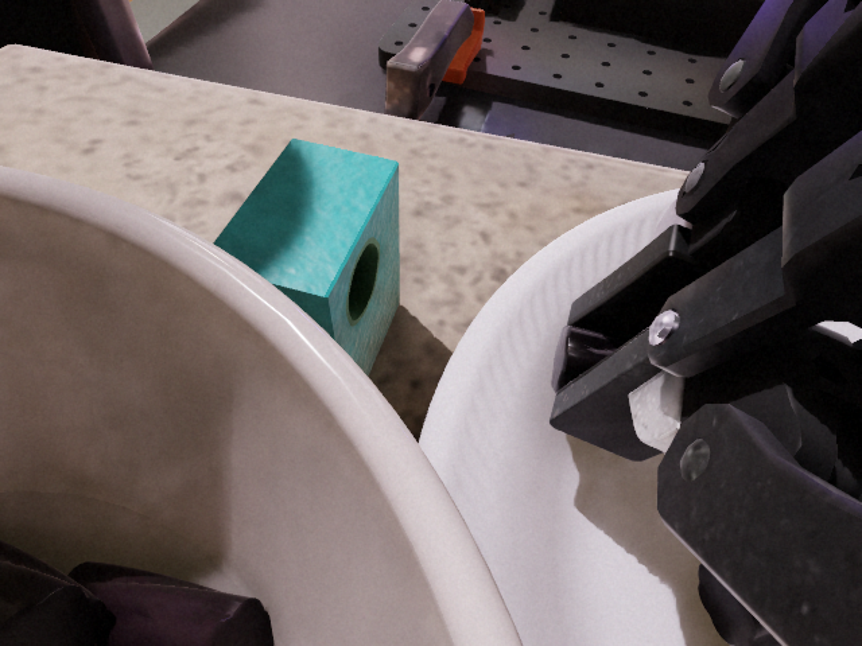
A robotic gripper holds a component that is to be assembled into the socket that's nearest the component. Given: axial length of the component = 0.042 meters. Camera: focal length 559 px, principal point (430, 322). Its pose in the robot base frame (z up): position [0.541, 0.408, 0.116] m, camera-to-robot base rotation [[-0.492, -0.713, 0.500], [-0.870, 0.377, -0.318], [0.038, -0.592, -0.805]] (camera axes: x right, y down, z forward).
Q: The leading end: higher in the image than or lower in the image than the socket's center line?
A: Lower
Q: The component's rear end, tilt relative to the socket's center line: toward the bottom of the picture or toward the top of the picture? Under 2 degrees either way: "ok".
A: ok
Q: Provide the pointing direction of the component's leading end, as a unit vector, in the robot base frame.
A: [0.72, 0.69, 0.03]
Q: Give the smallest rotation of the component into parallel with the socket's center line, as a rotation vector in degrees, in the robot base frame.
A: [-1, 1, 0]
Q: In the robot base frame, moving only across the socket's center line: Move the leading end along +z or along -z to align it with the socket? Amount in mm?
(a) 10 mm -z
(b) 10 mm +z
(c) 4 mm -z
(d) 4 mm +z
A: b
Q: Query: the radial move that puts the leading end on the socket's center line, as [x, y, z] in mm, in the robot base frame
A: [-0.5, 0.5, 9.7]
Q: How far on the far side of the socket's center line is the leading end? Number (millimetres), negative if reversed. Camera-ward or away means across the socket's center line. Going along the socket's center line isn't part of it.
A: 8
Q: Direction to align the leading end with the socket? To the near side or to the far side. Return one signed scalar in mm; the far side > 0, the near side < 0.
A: -8
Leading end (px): (555, 356)
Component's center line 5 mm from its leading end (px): (579, 363)
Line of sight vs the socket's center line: 74 degrees
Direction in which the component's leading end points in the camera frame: [-0.96, -0.27, 0.12]
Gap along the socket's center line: 43 mm
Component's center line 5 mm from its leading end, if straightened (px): (579, 362)
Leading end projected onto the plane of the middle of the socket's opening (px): (367, 307)
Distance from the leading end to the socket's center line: 10 mm
